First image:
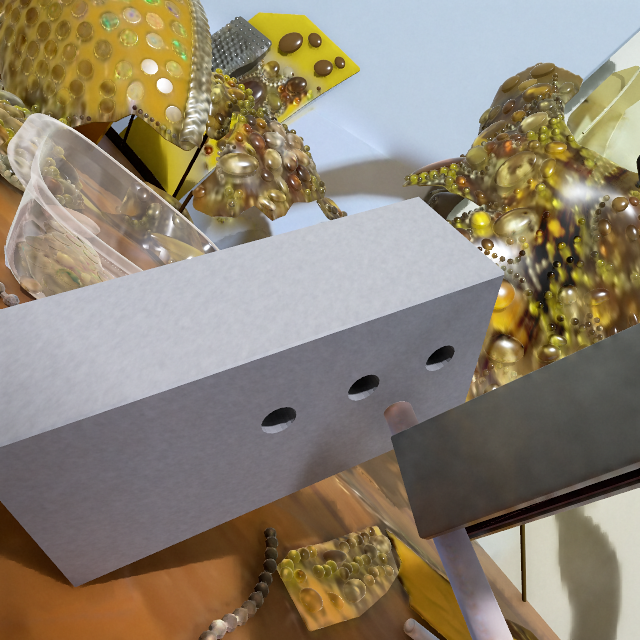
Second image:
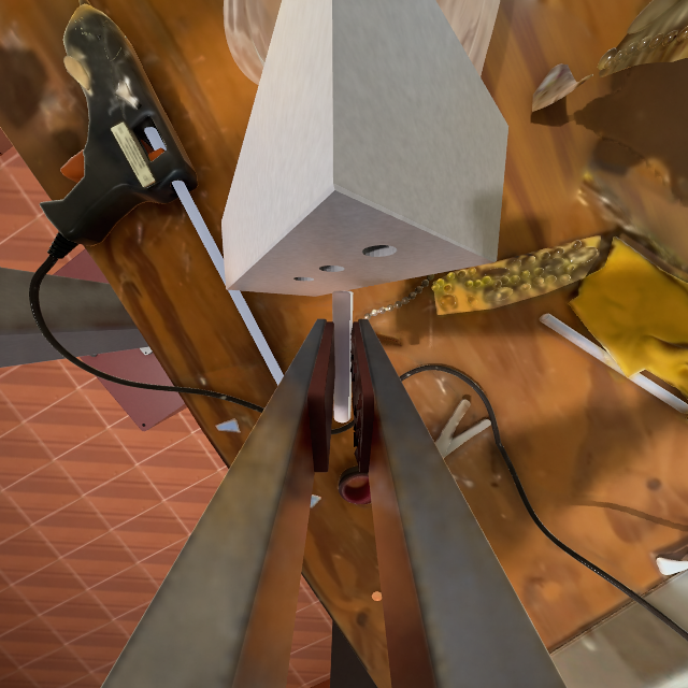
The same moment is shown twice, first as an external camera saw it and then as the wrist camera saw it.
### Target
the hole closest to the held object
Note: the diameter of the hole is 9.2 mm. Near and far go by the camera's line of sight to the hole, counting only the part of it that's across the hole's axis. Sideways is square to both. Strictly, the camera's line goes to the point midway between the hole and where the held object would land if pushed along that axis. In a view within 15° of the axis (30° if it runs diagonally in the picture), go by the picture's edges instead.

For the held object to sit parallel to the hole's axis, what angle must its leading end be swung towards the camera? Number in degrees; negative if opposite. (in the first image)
-2.3
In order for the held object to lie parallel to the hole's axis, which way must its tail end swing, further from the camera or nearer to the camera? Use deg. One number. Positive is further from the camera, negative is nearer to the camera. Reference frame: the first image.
-2.3
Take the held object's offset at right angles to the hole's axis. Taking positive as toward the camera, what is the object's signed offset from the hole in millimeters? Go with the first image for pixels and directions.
-3.2 mm
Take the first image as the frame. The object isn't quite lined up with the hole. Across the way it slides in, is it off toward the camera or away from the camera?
away
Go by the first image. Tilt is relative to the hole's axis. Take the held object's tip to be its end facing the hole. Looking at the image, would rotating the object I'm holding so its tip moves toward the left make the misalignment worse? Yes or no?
No
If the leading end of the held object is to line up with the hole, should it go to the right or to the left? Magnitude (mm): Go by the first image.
Left, 3.9 mm
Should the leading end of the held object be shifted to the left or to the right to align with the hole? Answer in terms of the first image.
Left
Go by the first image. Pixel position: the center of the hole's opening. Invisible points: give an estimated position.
[363, 387]
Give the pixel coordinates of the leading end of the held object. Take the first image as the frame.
[396, 408]
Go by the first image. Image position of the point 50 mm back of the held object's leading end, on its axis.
[488, 629]
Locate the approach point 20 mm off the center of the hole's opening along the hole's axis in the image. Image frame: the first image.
[405, 449]
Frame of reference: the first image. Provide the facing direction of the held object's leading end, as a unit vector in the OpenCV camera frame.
[-0.27, -0.75, 0.60]
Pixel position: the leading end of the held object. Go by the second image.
[342, 291]
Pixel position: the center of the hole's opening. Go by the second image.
[331, 268]
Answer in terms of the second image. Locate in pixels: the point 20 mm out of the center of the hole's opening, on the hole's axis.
[332, 324]
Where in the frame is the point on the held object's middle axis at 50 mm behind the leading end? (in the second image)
[342, 411]
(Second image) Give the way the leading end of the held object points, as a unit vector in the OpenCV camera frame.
[0.00, -0.95, -0.32]
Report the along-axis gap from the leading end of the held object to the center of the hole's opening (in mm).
8.3 mm
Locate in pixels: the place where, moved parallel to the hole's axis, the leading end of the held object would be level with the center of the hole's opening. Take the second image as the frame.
[342, 266]
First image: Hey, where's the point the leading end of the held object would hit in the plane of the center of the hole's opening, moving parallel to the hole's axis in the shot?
[379, 384]
